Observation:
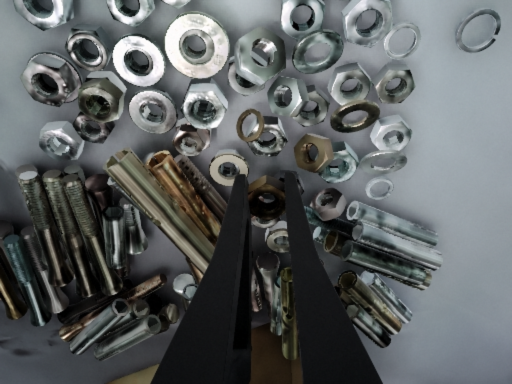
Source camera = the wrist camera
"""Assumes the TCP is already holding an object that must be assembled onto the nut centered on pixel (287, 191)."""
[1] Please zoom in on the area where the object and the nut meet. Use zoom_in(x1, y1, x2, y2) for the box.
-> zoom_in(200, 100, 330, 230)
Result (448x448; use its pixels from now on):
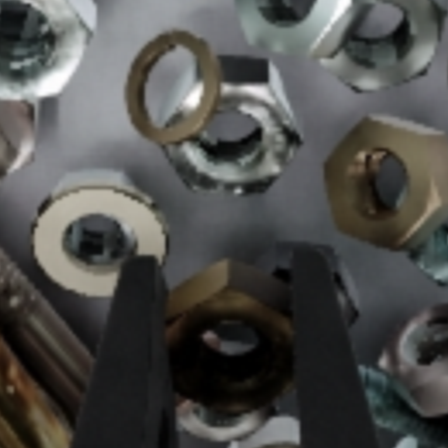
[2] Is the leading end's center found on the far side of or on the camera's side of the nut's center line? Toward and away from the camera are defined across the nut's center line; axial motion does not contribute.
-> camera's side
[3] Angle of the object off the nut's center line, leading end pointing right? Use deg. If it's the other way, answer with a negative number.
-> 0.2
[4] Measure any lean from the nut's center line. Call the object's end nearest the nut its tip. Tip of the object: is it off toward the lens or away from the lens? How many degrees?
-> Away from the lens, 8.6°
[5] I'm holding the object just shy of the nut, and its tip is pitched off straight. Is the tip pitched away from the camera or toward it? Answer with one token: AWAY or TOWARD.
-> AWAY
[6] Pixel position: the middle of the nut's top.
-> [300, 314]
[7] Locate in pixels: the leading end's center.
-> [232, 321]
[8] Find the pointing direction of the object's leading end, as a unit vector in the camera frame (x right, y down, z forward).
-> [0.03, -0.52, 0.85]
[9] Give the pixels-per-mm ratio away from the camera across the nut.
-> 6.4
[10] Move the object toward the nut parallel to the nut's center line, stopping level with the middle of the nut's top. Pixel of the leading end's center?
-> [232, 273]
